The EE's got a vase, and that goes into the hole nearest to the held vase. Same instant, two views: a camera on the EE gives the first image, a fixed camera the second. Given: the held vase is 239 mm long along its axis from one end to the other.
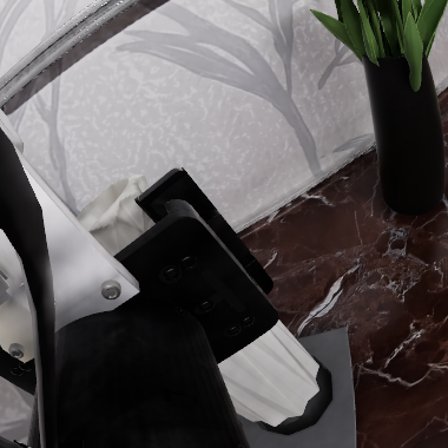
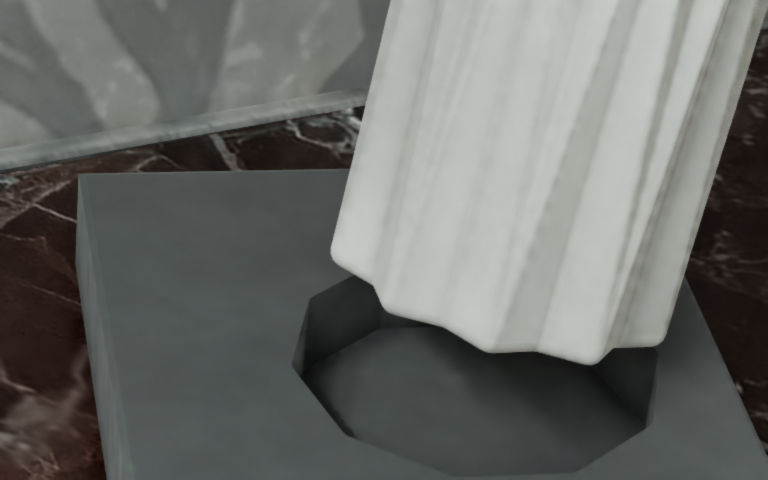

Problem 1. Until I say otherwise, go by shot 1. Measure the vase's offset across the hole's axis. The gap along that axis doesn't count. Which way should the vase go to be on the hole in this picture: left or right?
right
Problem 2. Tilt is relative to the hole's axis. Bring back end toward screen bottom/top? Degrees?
Toward screen bottom, 12°
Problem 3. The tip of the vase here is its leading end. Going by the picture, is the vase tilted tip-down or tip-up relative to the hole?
tip-down
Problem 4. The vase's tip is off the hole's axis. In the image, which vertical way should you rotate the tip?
Up
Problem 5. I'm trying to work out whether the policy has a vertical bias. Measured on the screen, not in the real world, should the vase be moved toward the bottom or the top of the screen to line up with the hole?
Bottom
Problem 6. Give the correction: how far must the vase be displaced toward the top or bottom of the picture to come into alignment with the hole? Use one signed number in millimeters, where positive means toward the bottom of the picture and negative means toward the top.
+4 mm
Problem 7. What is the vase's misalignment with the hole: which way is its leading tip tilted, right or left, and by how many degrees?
Right, 7 degrees
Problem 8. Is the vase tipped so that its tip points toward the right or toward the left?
Its tip points toward the right.
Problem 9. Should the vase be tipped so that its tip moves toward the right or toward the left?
Its tip should move toward the left.
